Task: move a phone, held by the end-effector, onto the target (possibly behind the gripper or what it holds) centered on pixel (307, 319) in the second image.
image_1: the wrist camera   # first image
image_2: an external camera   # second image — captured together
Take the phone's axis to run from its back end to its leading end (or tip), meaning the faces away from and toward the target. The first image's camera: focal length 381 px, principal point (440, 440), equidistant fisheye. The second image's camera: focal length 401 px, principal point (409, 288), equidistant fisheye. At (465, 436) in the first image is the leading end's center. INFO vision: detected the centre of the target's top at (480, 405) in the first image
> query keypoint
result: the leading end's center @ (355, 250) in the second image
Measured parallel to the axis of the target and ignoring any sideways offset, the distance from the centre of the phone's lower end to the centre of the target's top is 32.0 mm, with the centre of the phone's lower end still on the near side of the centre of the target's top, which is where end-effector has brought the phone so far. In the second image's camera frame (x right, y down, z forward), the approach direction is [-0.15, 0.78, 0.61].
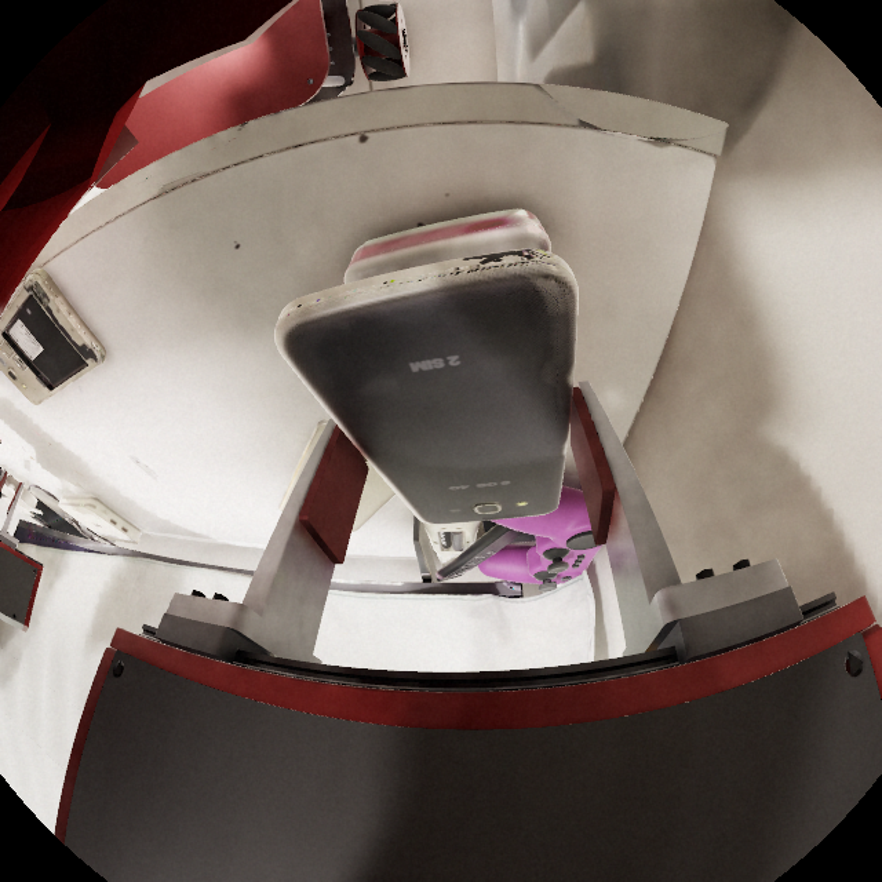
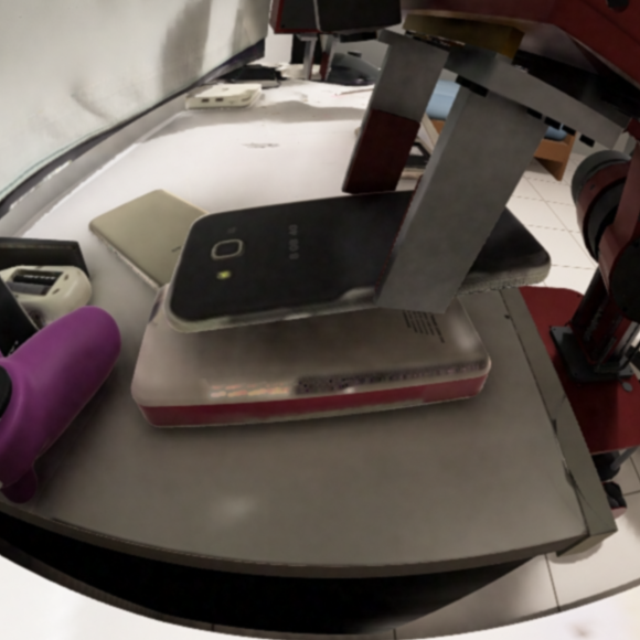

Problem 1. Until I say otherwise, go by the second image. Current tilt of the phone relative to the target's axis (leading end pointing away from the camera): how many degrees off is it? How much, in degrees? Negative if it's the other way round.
0
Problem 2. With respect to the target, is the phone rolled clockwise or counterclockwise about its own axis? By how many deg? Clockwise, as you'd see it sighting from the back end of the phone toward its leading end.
1° clockwise
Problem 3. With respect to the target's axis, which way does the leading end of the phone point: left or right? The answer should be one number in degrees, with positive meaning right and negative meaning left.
7
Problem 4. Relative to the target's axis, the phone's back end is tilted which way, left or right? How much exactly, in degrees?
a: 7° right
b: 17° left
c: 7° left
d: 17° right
c
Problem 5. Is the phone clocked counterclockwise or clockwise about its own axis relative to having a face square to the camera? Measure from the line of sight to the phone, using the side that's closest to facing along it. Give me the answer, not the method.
Counterclockwise
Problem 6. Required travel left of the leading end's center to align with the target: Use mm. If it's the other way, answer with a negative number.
18.9
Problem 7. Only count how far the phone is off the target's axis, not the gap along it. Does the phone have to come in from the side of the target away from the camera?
Yes
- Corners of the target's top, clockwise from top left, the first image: (346, 281), (542, 239), (554, 479), (446, 492)
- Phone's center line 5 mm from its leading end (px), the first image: (465, 449)
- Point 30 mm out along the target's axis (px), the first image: (484, 460)
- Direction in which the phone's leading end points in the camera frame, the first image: [0.00, -0.86, 0.51]
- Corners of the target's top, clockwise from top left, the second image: (161, 281), (440, 267), (490, 358), (132, 388)
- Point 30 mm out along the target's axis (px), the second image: (307, 262)
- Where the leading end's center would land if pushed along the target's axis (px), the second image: (350, 310)
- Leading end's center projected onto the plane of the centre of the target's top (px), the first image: (463, 375)
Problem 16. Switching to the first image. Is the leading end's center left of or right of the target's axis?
Left
